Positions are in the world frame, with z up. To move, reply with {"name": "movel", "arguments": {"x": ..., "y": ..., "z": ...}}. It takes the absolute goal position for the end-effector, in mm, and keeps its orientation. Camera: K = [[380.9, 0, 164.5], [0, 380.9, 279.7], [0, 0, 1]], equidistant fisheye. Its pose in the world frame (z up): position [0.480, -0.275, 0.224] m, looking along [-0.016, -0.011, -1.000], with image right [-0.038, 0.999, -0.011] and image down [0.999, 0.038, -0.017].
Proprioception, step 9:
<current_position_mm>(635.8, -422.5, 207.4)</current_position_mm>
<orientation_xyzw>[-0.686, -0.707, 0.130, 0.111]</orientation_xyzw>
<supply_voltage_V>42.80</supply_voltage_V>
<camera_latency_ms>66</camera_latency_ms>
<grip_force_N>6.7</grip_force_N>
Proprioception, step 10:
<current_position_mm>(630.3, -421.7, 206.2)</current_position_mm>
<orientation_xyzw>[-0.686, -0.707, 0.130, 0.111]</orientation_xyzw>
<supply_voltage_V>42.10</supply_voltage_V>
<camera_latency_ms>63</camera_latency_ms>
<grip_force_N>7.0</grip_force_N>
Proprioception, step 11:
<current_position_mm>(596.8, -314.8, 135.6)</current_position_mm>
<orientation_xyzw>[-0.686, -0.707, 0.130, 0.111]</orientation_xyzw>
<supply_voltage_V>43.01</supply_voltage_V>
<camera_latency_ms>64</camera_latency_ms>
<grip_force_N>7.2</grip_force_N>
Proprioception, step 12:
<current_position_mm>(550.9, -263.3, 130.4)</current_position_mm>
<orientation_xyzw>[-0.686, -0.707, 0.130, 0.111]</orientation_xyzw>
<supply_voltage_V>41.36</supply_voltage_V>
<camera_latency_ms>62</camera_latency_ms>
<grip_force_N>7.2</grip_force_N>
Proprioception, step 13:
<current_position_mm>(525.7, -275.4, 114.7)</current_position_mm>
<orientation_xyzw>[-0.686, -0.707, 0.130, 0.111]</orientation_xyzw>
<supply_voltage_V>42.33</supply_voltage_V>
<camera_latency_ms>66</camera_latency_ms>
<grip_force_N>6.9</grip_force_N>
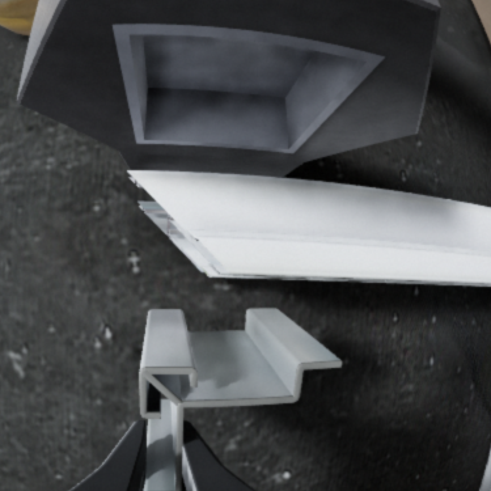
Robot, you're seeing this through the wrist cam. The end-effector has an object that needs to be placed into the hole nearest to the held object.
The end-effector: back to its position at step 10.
{"name": "movel", "arguments": {"x": 630.3, "y": -421.7, "z": 206.2}}
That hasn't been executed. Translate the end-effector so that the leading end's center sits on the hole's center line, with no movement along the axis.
{"name": "movel", "arguments": {"x": 525.7, "y": -277.3, "z": 130.9}}
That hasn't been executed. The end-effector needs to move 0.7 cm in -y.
{"name": "movel", "arguments": {"x": 525.7, "y": -282.4, "z": 114.7}}
